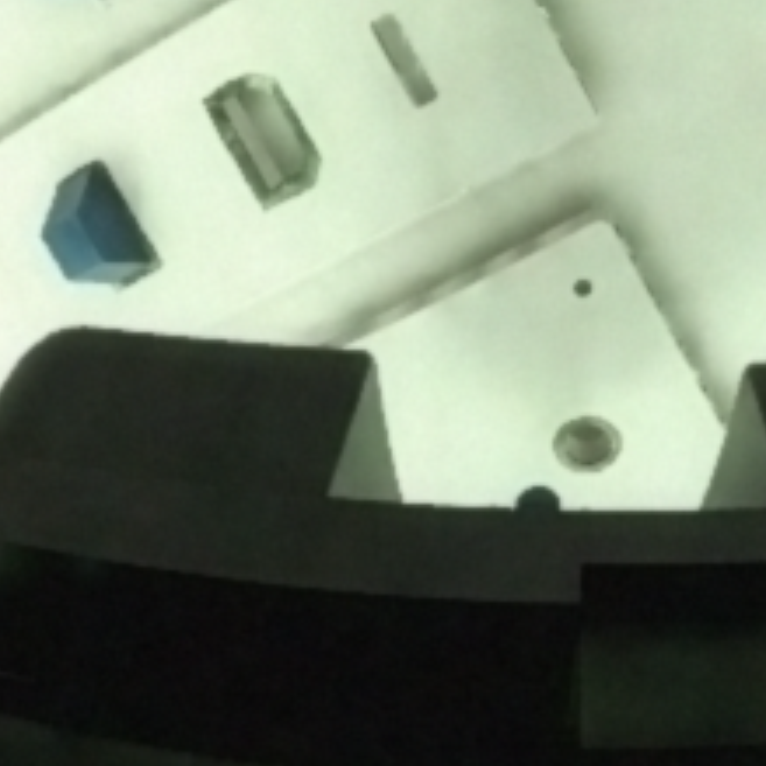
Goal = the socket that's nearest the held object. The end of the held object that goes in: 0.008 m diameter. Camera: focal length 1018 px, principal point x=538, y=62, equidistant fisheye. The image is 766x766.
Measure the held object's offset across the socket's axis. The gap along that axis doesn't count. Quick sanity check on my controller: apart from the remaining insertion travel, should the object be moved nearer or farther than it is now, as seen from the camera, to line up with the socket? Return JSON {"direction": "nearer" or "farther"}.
{"direction": "nearer"}
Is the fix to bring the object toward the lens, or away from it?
Toward the lens, 2.2 mm.
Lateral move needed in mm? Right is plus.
9.9 mm
